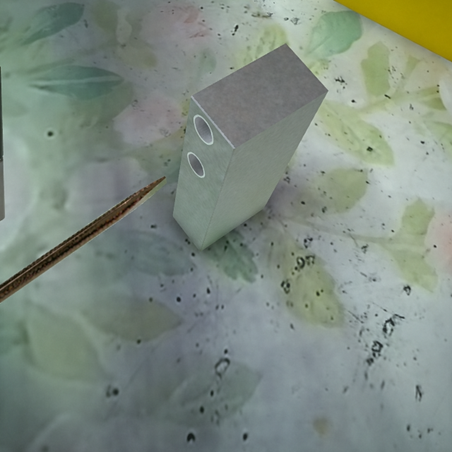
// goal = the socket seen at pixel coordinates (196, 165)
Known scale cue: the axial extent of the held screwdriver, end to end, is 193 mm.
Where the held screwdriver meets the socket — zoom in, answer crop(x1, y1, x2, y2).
crop(80, 70, 270, 260)
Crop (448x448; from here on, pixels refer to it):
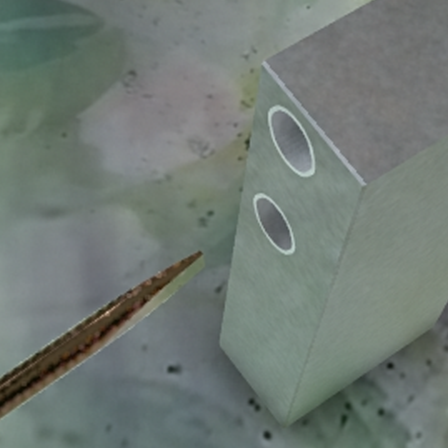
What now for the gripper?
Swing the held screwdriver's tail end 3° up in the image and 6° closer to the camera, pivoting on its leading end. Move the held screwdriver 0.0091 m farther from the camera. Then slide it straight in.
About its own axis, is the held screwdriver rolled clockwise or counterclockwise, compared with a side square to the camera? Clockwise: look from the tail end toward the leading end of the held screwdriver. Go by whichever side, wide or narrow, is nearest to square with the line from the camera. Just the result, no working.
Counterclockwise
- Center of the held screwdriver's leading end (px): (202, 258)
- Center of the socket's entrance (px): (274, 224)
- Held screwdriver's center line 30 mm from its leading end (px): (40, 370)
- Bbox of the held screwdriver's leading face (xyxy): [199, 249, 205, 267]
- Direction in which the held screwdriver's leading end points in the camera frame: [0.78, -0.58, 0.22]
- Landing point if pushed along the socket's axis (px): (286, 207)
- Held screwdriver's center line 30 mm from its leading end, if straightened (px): (35, 360)
